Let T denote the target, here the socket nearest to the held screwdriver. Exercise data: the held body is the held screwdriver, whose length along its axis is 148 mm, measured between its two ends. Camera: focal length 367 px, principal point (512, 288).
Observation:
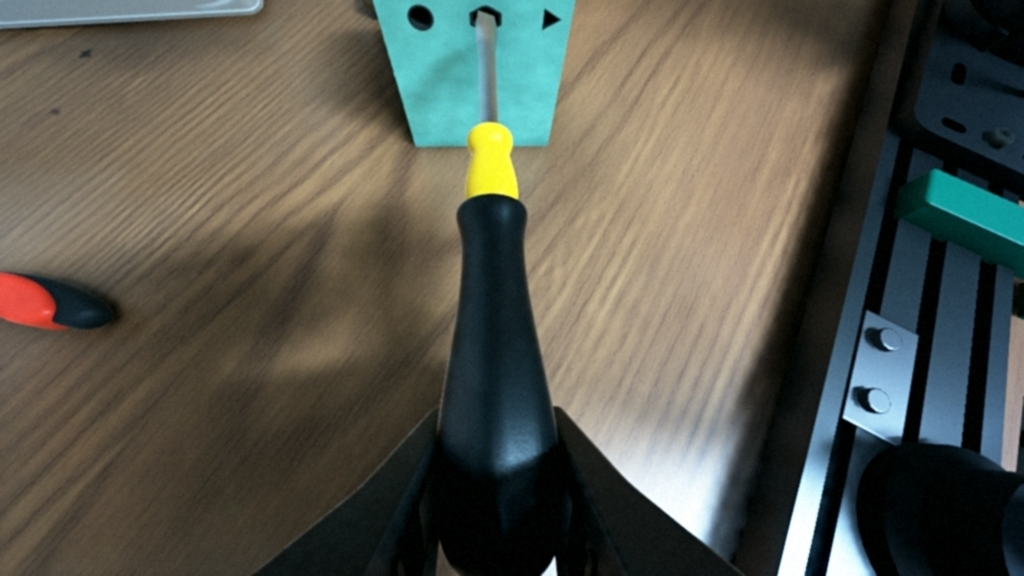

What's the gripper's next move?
Shift the held screwdriver 7.1 mm to the far side. Then guide it straight in.
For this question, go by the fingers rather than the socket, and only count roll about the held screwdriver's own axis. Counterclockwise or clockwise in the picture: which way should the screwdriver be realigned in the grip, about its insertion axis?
counterclockwise
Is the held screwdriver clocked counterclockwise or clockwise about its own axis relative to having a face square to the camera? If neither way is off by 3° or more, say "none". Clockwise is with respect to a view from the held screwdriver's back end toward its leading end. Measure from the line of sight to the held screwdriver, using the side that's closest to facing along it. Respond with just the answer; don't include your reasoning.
clockwise
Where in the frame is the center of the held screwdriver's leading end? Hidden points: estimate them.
(485, 14)
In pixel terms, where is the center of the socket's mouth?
(485, 18)
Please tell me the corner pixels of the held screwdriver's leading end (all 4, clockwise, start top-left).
(477, 9), (494, 15), (493, 19), (476, 13)
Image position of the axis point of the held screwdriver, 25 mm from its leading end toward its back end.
(487, 77)
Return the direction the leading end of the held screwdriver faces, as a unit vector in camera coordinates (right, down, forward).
[-0.04, -0.95, 0.30]
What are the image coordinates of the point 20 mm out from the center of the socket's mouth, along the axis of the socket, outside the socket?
(486, 63)
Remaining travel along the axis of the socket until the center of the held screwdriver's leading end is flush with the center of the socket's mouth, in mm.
8.4 mm
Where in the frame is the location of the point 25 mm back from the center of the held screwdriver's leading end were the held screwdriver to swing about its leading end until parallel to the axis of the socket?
(487, 75)
